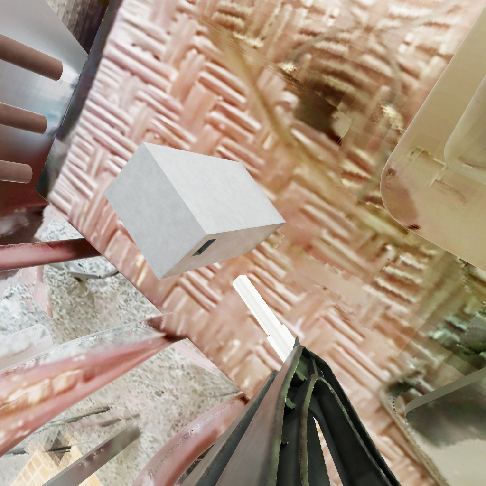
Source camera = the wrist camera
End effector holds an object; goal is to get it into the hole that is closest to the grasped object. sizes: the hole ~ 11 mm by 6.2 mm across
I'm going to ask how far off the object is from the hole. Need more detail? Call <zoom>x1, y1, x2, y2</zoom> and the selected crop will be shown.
<zoom>140, 190, 320, 370</zoom>
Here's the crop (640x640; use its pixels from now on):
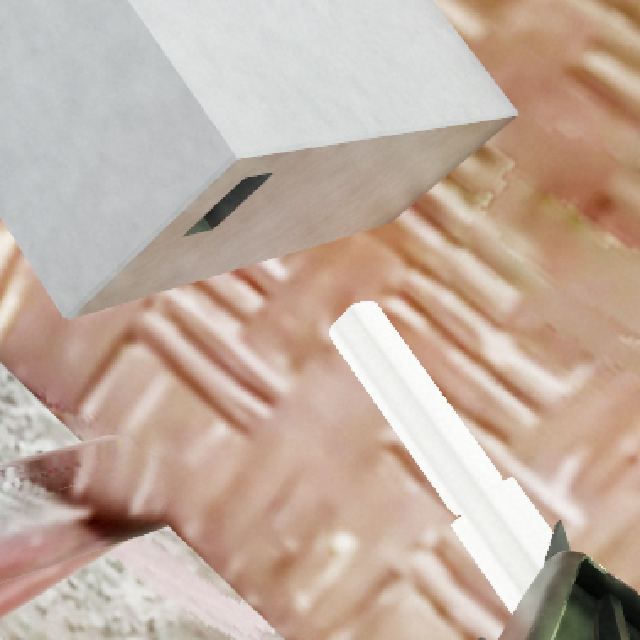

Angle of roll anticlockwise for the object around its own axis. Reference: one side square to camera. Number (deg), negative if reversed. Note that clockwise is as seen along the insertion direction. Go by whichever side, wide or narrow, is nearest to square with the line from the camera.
31

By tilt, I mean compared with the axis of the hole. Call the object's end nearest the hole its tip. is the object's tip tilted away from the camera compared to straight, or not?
yes

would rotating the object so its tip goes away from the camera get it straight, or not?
no
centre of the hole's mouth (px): [228, 204]
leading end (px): [348, 314]
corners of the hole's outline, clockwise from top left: [181, 237], [244, 177], [275, 172], [213, 229]
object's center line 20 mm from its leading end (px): [458, 468]
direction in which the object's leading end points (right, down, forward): [-0.56, -0.74, 0.37]
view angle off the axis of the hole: 75°
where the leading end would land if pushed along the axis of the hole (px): [258, 184]
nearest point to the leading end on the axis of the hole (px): [317, 336]
